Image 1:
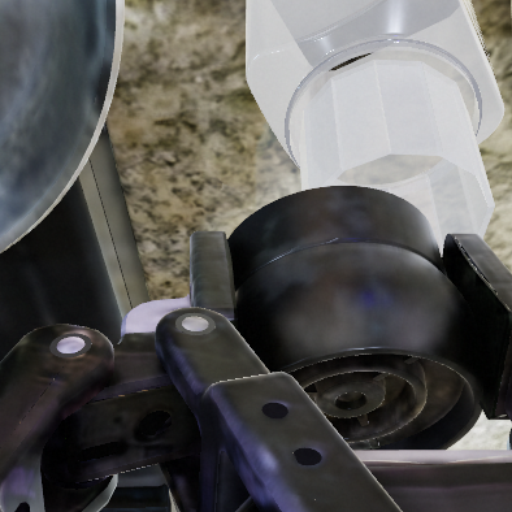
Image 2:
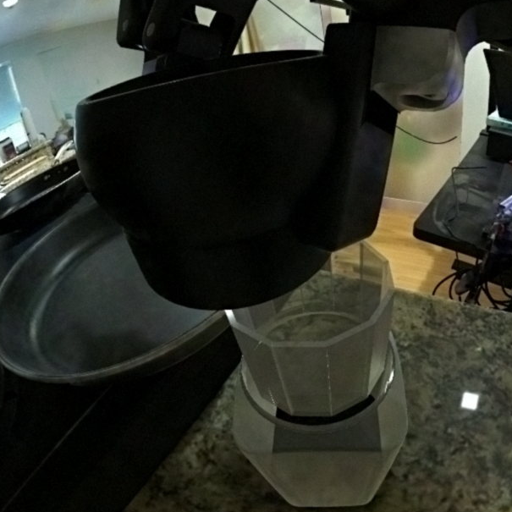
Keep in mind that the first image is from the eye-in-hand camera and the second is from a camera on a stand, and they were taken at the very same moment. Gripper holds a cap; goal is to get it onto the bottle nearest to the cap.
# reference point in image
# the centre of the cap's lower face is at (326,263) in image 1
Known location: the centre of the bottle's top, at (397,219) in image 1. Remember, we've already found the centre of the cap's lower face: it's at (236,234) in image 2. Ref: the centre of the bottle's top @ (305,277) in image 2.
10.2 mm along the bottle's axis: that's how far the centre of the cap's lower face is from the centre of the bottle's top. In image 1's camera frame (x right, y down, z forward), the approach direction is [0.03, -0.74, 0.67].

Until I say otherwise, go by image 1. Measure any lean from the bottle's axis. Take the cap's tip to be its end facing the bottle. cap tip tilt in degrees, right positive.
-4

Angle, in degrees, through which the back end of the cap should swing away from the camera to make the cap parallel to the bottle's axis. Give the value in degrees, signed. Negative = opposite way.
-2

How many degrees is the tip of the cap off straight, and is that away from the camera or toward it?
2°, toward the camera

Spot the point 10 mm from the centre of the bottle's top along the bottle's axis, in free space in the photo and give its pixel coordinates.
(402,252)

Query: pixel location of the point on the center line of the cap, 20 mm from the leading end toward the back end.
(339,338)

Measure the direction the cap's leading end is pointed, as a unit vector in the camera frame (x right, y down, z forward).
[-0.05, -0.76, 0.65]

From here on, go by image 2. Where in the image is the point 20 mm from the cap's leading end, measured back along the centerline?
(219,156)

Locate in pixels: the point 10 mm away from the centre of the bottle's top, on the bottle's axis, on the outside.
(300,242)

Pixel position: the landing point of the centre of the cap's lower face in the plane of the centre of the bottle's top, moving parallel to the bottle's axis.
(245,268)

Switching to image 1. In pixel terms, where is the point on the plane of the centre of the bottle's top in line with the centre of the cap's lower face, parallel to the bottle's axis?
(323,230)

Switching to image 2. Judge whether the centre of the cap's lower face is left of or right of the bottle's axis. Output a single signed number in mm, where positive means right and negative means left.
-14.0

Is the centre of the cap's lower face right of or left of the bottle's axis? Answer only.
left
